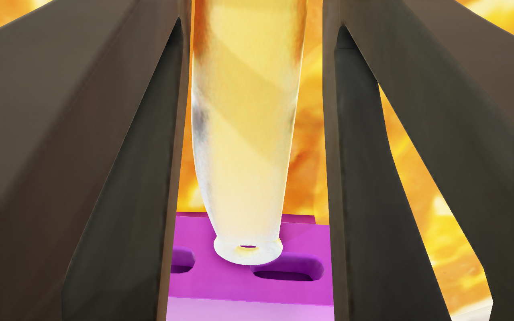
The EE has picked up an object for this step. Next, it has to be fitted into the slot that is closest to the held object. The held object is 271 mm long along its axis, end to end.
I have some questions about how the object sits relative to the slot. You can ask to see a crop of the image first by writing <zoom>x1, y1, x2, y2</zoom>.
<zoom>140, 71, 390, 321</zoom>
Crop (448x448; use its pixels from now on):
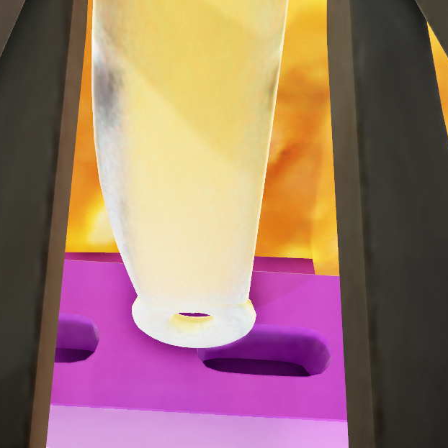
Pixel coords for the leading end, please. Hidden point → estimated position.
[193, 341]
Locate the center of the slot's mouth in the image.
[264, 349]
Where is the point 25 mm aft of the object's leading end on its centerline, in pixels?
[194, 273]
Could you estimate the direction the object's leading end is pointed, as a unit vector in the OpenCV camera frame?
[-0.02, 0.63, 0.77]
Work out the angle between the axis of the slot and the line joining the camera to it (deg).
18
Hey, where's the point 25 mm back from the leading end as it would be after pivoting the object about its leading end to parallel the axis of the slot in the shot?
[196, 293]
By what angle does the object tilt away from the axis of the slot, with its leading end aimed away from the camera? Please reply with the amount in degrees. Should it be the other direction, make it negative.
-8
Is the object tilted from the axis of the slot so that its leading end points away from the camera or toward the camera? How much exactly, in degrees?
8° toward
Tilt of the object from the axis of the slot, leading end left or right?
Right
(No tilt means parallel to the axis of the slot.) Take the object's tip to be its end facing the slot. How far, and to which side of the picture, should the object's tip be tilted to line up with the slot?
2° to the left
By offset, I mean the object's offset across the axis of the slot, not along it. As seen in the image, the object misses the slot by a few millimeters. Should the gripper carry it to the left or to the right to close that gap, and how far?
To the right, 13.6 mm
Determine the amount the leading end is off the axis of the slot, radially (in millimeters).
13.8
